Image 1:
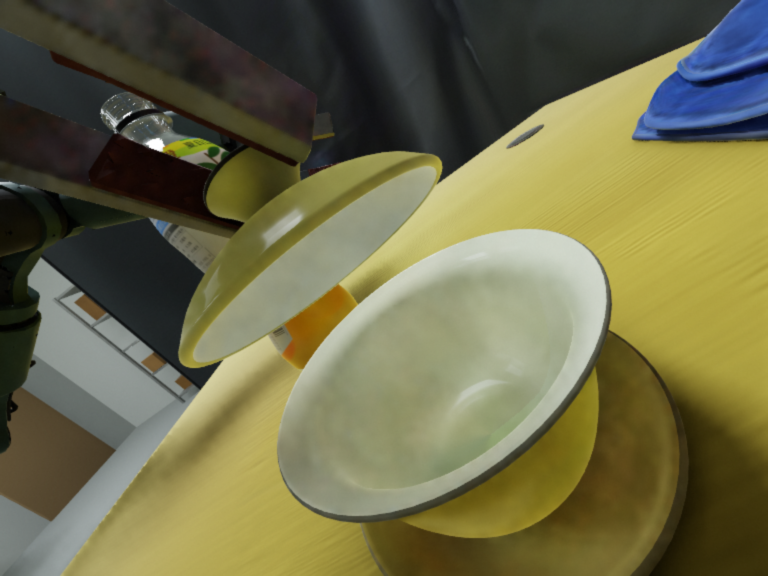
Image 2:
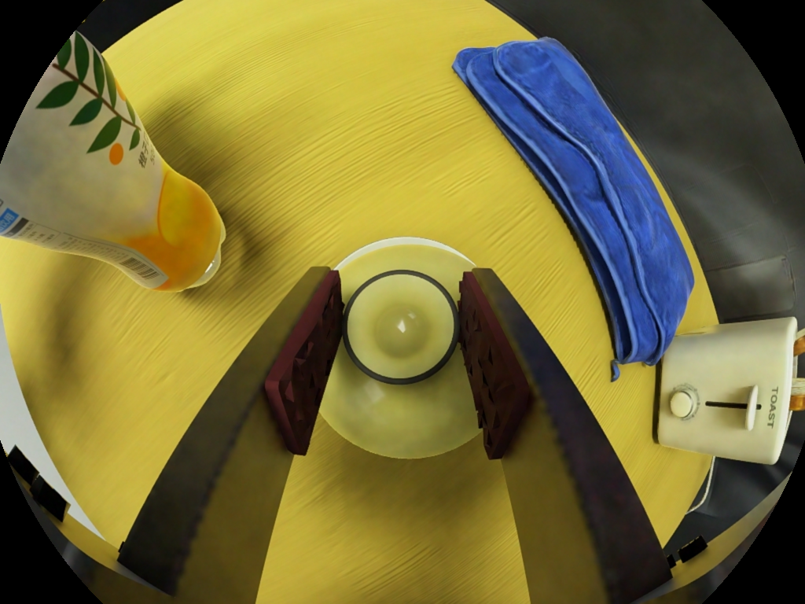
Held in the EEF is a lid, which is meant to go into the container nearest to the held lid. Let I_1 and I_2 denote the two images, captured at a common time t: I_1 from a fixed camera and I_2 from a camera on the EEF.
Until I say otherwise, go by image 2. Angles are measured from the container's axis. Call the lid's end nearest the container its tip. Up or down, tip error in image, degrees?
Down 10.8°
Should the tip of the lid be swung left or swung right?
It should be swung left.
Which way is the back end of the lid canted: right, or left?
It's canted left.
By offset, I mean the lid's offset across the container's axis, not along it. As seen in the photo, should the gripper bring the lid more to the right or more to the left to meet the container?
It should bring it more to the right.
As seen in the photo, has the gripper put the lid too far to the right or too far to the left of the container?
It has put it too far to the left.
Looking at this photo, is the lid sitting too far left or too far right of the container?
It's sitting too far left.
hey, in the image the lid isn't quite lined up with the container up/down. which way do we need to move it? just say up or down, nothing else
up
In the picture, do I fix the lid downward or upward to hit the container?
Fix it upward in the picture.
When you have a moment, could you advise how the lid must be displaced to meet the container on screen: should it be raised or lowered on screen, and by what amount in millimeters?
Raised, 2.5 mm
